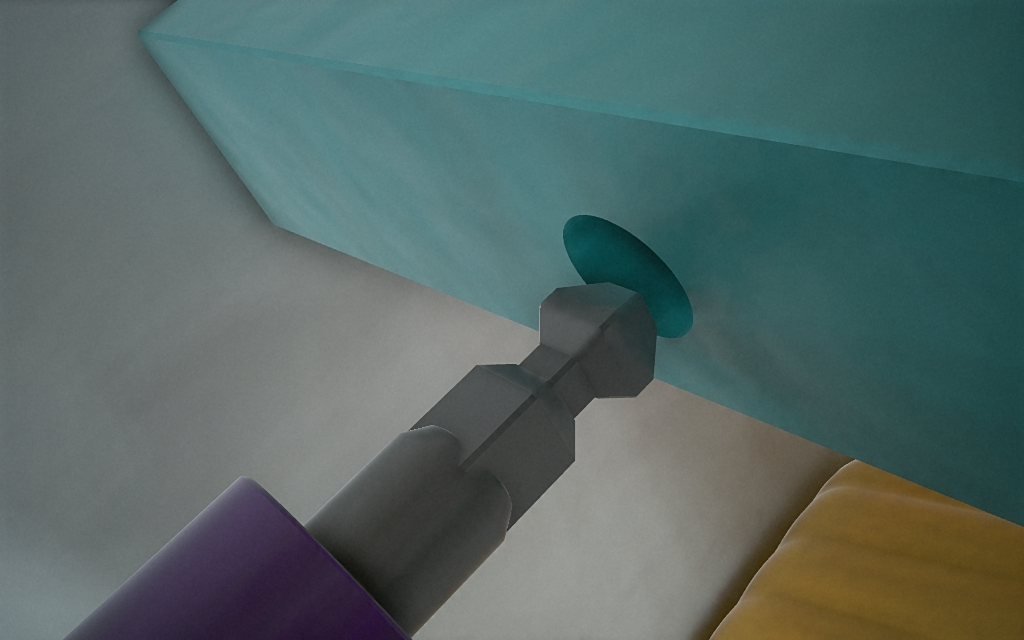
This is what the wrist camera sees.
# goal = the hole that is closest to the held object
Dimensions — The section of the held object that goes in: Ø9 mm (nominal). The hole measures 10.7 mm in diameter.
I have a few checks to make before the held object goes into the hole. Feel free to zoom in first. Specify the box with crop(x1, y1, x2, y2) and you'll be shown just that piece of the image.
crop(240, 80, 800, 640)
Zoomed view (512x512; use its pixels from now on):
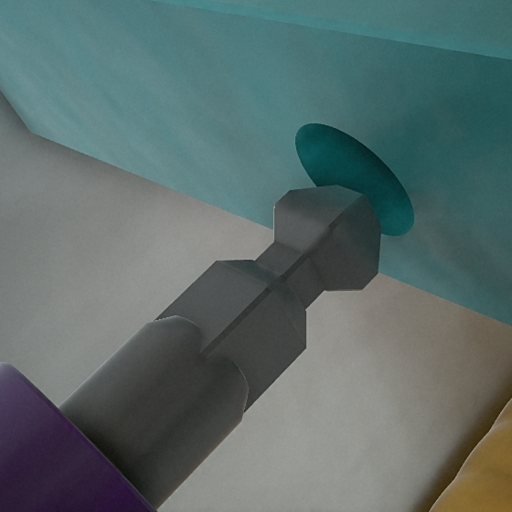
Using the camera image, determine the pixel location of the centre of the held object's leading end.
(360, 204)
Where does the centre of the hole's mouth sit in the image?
(353, 181)
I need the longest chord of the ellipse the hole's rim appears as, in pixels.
150 px
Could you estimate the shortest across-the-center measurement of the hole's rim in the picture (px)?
65 px
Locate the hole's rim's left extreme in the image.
(297, 130)
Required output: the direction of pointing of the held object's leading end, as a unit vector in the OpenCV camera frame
[0.69, -0.66, 0.31]
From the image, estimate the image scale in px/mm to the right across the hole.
14.1
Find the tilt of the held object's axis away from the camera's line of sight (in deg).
67°
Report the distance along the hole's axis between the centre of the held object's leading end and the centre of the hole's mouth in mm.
0.8 mm
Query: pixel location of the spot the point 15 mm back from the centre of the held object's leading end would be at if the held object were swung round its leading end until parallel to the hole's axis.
(220, 357)
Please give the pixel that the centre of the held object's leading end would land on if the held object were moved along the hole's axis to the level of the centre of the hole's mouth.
(367, 196)
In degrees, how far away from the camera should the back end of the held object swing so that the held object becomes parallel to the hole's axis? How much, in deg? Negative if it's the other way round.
-1
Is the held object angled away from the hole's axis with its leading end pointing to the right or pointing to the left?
right
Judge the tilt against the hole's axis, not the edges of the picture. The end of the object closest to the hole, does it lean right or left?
It leans right.
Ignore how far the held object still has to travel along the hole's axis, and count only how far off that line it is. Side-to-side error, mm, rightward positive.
1.5 mm
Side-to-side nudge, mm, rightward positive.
-1.5 mm
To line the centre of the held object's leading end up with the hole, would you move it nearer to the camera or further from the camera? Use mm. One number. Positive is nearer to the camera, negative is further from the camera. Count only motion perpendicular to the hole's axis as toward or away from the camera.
0.3
